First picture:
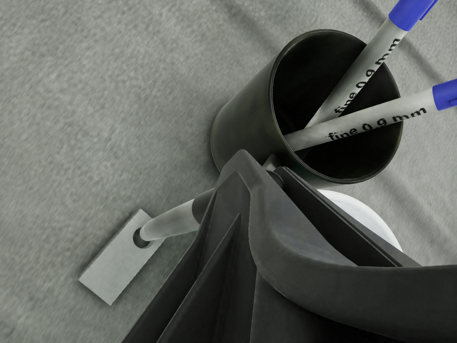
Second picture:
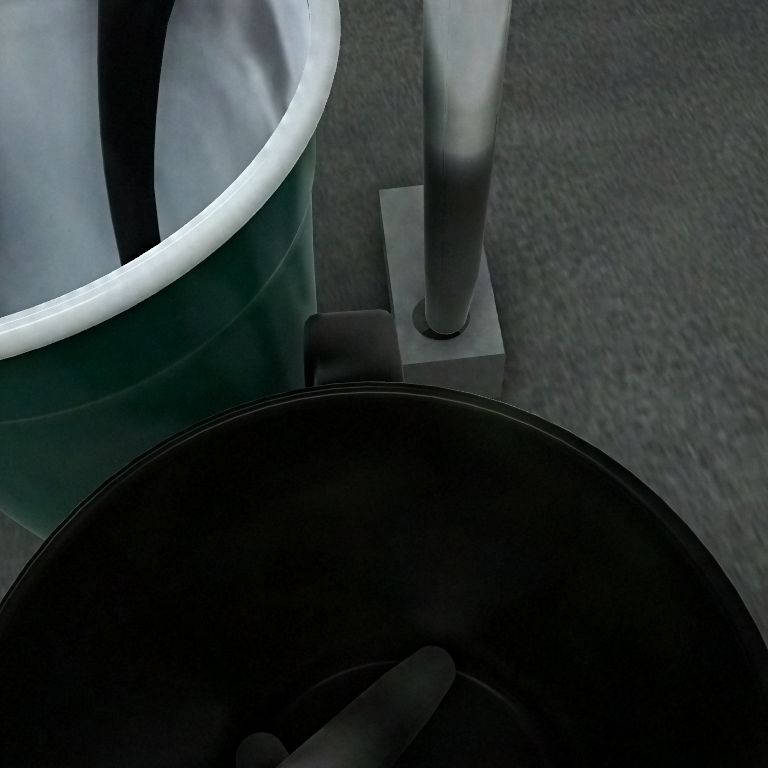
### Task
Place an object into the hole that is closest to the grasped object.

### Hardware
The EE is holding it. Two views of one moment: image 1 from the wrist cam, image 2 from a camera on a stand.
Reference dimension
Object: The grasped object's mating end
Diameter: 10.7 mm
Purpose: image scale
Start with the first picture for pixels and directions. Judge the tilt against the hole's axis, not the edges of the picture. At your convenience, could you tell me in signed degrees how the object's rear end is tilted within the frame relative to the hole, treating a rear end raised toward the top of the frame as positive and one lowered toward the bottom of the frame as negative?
+6°
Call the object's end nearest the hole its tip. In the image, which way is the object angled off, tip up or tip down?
Tip down
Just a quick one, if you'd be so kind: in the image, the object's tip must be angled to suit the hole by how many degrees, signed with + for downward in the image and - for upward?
-6°
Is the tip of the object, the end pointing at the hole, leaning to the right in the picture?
No
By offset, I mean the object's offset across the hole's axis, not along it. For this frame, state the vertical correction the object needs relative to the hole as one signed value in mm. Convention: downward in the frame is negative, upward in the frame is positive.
-2.5 mm
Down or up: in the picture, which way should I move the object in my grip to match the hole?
down
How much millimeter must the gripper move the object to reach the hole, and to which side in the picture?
1.1 mm to the left
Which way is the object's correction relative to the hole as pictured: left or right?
Left
